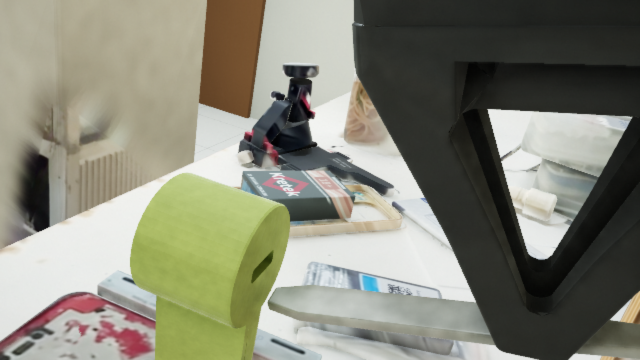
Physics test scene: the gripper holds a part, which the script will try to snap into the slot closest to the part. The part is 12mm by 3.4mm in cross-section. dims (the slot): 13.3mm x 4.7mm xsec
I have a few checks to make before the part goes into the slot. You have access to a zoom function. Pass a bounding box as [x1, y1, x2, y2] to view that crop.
[180, 150, 390, 360]
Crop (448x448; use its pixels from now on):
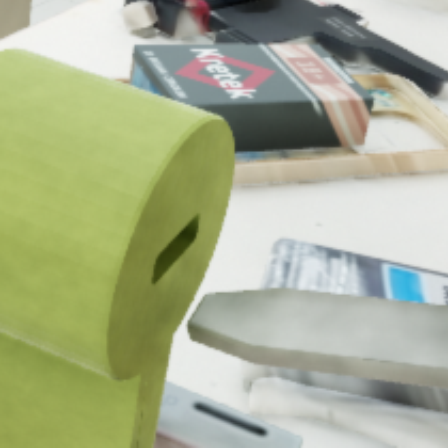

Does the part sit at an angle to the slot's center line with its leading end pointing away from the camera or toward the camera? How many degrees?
13° away

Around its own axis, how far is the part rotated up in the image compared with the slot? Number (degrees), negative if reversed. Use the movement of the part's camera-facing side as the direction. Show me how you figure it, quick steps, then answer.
Across its leading end, its midline runs from (184, 335) to (207, 298)
Matched to the slot, that would run from (183, 331) to (208, 302)
So it's rolled about 11° down in the image
Final answer: -11

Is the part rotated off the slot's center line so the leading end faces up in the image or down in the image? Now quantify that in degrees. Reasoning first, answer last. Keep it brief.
Leading end at (195, 316)
30 mm back along its center line: (412, 341)
If it were straight, that would be at (408, 400)
The difference has a component of 57.0 px up in the image
At about 8.24 px/mm, that's 57.0 / 8.24 = 6.9 mm
Its back end leans asin(6.9 / 30) = 13° that way, so its leading end points down in the image
Final answer: 13° down

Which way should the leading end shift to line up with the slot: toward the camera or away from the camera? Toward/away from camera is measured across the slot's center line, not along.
toward

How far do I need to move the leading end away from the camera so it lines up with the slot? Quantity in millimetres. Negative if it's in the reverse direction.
-6.1
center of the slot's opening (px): (176, 248)
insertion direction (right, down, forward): [-0.92, -0.30, 0.25]
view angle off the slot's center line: 72°
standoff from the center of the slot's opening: 4.1 mm
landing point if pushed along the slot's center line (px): (168, 305)
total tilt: 18°
